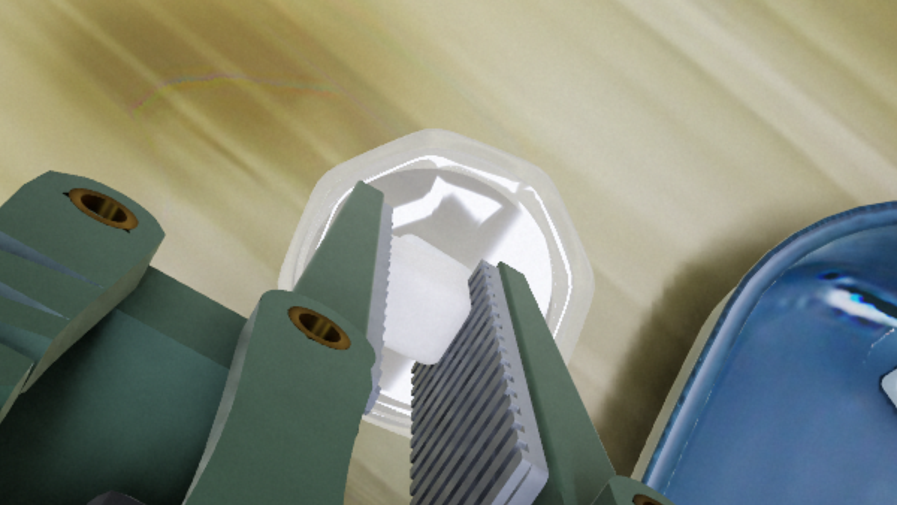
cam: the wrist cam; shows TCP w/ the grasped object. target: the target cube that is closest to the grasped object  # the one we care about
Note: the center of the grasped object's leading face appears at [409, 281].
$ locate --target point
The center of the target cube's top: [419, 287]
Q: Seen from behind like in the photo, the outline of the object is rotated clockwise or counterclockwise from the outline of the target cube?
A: counterclockwise
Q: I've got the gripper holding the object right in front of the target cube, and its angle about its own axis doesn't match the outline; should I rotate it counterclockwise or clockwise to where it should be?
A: Rotate it 5° clockwise.
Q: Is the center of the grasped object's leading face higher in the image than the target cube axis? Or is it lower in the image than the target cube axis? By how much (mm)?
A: higher, 0.3 mm
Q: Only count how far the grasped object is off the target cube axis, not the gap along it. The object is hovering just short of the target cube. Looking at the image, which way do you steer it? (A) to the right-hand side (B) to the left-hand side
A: A
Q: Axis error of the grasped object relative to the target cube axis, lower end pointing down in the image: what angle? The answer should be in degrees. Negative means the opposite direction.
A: -21
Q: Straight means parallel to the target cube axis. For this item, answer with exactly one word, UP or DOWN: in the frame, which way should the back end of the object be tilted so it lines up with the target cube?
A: UP
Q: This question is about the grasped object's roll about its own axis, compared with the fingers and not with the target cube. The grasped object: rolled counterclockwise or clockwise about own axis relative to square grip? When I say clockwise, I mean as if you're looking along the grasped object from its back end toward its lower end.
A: counterclockwise
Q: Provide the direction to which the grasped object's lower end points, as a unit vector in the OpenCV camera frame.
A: [0.03, -0.29, 0.96]
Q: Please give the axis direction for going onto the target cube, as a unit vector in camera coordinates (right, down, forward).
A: [0.01, 0.07, 1.00]
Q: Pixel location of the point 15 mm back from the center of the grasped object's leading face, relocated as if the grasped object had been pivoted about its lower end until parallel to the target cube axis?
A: [410, 277]
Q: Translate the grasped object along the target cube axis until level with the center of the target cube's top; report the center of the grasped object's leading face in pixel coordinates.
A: [408, 285]
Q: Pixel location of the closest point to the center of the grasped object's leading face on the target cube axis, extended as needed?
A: [421, 283]
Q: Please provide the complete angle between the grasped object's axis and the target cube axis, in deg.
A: 21°
